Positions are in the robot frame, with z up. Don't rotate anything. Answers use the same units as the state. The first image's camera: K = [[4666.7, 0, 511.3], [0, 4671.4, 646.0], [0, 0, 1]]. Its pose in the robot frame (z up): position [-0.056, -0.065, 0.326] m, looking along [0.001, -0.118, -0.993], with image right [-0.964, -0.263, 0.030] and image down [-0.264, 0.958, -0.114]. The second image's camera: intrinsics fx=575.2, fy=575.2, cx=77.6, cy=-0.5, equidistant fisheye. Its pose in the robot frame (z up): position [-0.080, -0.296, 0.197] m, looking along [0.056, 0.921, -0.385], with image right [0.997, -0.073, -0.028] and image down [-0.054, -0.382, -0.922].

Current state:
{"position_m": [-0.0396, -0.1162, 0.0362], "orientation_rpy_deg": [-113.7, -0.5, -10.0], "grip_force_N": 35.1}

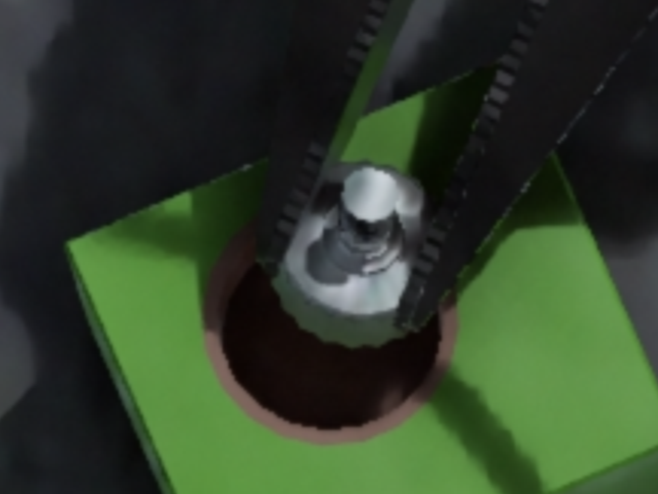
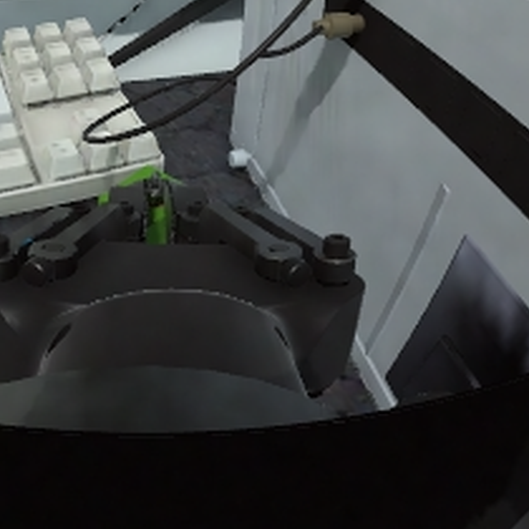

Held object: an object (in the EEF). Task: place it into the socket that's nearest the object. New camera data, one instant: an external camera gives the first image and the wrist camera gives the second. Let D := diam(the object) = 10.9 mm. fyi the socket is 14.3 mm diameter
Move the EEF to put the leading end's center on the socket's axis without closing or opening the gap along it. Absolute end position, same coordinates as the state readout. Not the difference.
[-0.0387, -0.1133, 0.0362]
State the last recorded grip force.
35.1 N
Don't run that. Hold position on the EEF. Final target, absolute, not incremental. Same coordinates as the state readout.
[-0.0396, -0.1162, 0.0362]
